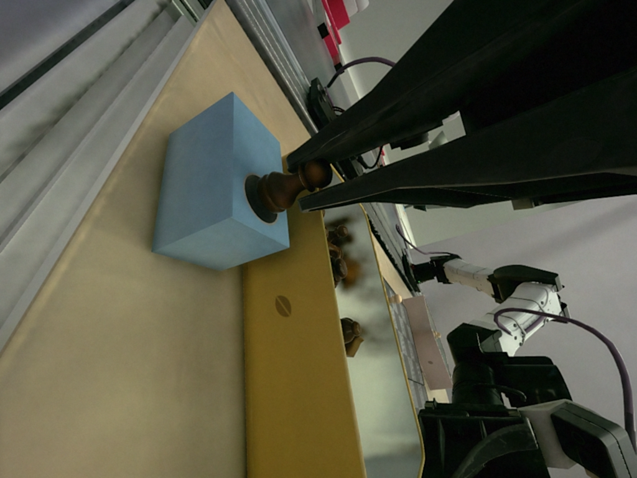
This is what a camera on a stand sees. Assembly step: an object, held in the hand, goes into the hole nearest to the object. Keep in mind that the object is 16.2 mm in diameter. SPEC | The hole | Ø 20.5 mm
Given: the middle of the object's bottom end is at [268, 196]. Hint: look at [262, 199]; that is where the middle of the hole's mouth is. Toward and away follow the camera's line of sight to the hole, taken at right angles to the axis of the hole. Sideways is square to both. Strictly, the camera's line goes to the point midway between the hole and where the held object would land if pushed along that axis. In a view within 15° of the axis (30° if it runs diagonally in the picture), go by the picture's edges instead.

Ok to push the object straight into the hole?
Not yet. Shift the object 2.4 mm closer to the camera. Then push it straight in.
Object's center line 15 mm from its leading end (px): [299, 181]
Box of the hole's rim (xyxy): [244, 174, 277, 223]
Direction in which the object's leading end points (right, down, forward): [-0.88, 0.31, 0.37]
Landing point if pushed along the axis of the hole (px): [265, 197]
